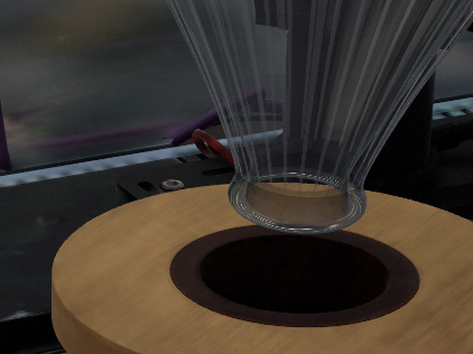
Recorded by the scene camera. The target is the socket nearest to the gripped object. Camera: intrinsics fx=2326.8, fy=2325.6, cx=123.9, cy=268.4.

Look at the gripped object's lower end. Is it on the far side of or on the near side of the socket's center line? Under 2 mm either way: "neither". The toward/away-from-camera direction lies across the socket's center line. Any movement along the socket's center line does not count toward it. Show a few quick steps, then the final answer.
Bottom at [296, 203], socket at [294, 272]
Gap along the axis ≈ 20.7 mm
Pushed straight in, it lands at [292, 281]
Its miss has a component of 8.6 px to the near side
Scale that way ≈ 1.67 px/mm
Offset = 8.6 / 1.67 = 5.1 mm
Final answer: Near side

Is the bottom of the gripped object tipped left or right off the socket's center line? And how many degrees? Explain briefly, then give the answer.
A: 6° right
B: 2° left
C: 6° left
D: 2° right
Bottom at [296, 203]
30 mm back along its center line: [308, 90]
If it were straight, that would be at [302, 85]
The difference has a component of 5.7 px right
At about 4.25 px/mm, that's 5.7 / 4.25 = 1.3 mm
Its top leans asin(1.3 / 30) = 2° that way, so its bottom points left
Final answer: B

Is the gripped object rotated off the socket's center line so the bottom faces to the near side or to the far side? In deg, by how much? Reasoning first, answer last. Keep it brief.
If it were straight, the gripped object would be seen about 68° from end-on
It's seen about 63° from end-on
Its top leans 68 - 63 = 5° to the near side, so its bottom points to the far side
Final answer: Far side, 5°
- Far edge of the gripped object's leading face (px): [298, 172]
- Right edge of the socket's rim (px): [389, 277]
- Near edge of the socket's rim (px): [292, 312]
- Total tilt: 5°
